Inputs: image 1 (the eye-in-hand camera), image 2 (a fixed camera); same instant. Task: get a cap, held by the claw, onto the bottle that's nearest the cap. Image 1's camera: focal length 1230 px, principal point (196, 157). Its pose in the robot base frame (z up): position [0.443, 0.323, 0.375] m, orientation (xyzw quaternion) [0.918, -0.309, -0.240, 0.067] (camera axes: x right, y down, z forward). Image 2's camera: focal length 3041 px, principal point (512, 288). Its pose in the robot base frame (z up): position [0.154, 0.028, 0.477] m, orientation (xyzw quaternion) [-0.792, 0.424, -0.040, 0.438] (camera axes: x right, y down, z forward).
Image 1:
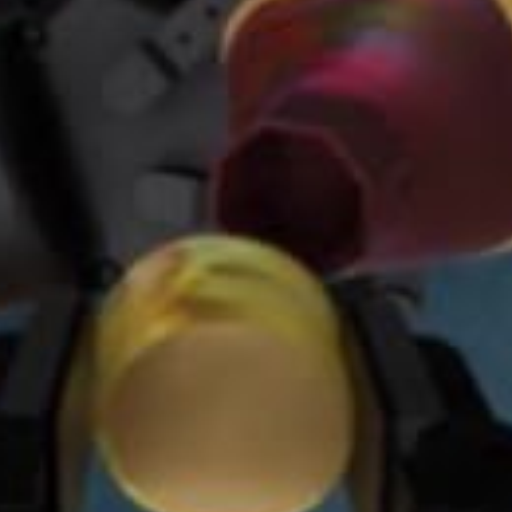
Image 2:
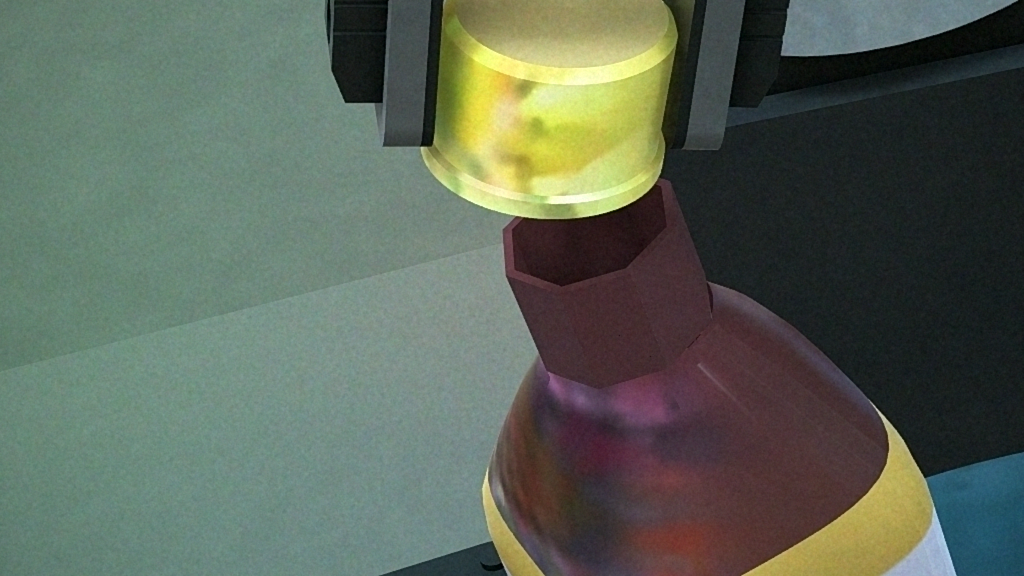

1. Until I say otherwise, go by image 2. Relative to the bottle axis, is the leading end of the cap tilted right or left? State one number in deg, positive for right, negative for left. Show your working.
Leading end at (541, 153)
20 mm back along its center line: (556, 29)
If it were straight, that would be at (496, 39)
The difference has a component of 59.7 px right
At about 7.52 px/mm, that's 59.7 / 7.52 = 7.9 mm
Its back end leans asin(7.9 / 20) = 23° that way, so its leading end points left
=> -23
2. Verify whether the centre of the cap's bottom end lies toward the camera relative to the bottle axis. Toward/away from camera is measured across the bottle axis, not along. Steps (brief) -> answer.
Image 2: leading end at (541, 153), bottle at (587, 227)
Image 1: leading end at (218, 346), bottle at (287, 203)
Let g be the gap along the axis, d the offset away from image 2's camera, and s the offset to the right in image 2
s ≈ -2.2 mm
In image 2 it looks 11.8 mm out along the axis: 0.8 g + 0.61 d = 11.8
In image 1 it looks 20.1 mm out along the axis: 0.45 g - 0.59 d - 0.67 s = 20.1
Solving: g = 24.5 mm, d = -12.8 mm
=> yes
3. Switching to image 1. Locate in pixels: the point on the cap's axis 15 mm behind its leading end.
(220, 397)
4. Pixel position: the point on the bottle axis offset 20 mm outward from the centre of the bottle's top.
(238, 248)
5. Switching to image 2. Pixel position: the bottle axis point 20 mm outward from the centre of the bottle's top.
(546, 122)
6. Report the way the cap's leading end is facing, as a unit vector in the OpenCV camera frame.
[-0.09, 0.80, 0.59]
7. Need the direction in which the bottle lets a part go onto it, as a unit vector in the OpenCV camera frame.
[0.31, 0.73, 0.61]
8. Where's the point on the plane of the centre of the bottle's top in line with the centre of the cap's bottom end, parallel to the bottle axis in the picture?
(593, 283)
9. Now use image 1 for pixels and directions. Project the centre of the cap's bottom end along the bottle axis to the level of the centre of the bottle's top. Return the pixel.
(279, 281)
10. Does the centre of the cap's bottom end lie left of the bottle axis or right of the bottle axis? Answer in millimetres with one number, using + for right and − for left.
-1.0
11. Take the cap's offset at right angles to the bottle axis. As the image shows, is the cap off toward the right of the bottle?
No
